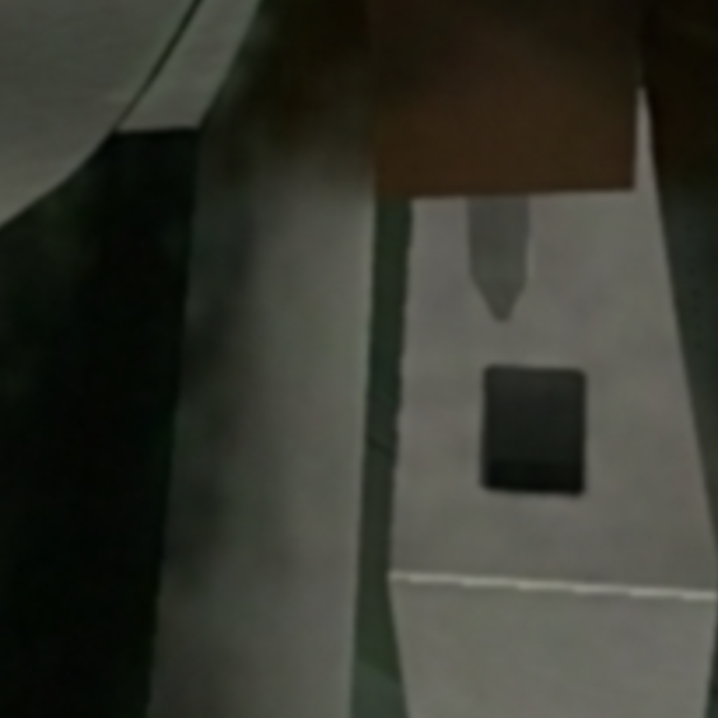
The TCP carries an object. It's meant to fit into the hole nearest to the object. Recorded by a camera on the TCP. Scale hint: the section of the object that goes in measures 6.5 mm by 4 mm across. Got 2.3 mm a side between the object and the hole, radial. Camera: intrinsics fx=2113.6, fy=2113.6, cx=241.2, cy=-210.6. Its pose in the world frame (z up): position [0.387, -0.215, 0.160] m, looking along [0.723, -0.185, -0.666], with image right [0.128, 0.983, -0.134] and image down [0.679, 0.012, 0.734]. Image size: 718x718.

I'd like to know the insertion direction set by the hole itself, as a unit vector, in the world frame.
[1.00, -0.02, 0.00]
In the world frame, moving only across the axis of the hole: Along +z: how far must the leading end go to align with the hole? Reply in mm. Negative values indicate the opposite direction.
-6.0
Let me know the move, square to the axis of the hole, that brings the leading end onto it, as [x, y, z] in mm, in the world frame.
[0.0, 1.6, -6.0]
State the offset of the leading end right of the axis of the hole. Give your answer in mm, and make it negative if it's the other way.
-2.0
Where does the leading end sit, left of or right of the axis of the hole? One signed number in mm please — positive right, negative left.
-2.0
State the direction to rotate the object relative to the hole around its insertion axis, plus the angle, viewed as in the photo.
clockwise, 5°
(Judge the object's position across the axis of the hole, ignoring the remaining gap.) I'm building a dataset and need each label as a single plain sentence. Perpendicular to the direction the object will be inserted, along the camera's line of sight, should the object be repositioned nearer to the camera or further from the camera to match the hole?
It should be repositioned further from the camera.
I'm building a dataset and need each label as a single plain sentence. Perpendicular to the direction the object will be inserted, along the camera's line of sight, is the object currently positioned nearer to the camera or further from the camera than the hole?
It is positioned nearer to the camera.
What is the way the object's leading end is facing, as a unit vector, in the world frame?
[1.00, -0.01, 0.09]
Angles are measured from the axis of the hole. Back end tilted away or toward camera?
away
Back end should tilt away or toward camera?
toward
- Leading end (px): (501, 300)
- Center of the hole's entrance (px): (533, 428)
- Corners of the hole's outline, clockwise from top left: (482, 364), (586, 368), (586, 496), (478, 490)
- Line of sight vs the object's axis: 35°
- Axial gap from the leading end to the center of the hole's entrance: 31.3 mm
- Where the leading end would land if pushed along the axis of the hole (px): (510, 496)
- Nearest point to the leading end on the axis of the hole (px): (528, 226)
